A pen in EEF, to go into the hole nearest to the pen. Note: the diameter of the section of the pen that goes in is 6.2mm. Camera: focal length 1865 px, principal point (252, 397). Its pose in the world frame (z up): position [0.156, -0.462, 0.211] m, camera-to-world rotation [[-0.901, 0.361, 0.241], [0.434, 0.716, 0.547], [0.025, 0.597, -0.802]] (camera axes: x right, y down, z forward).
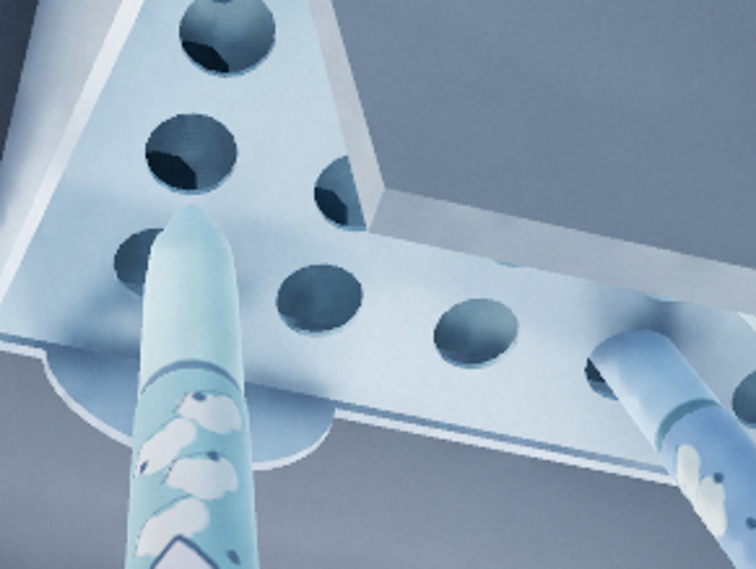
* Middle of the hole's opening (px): (191, 154)
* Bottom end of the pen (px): (191, 211)
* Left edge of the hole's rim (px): (144, 153)
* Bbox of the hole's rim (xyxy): [144, 112, 238, 194]
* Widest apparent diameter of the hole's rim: 94 px
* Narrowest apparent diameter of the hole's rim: 82 px
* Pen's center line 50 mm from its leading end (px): (190, 406)
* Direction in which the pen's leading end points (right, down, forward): [-0.03, -0.47, 0.88]
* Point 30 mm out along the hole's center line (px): (190, 286)
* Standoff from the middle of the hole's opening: 11.1 mm
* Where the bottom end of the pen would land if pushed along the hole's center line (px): (191, 165)
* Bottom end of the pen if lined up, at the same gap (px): (191, 199)
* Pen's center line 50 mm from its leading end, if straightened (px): (190, 472)
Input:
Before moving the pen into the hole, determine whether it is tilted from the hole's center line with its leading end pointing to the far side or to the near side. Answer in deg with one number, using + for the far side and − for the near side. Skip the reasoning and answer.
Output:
+9
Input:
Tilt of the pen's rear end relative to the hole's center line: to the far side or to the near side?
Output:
Near side
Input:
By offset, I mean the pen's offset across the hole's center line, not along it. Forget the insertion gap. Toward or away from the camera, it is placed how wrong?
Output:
Too far away from the camera
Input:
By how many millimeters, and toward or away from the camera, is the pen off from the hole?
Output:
1.7 mm away from the camera.
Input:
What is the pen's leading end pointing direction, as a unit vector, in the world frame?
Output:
[0.07, 0.14, -0.99]
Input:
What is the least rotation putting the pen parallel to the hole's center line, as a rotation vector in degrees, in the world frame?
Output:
[-8, 4, 0]
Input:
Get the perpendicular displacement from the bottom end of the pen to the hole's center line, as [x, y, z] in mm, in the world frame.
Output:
[-0.8, -1.5, 0.0]
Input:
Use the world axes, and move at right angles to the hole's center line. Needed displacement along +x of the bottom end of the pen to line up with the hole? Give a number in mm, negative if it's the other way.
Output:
-0.8
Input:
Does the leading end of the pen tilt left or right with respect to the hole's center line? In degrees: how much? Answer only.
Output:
0 deg
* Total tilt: 9 deg
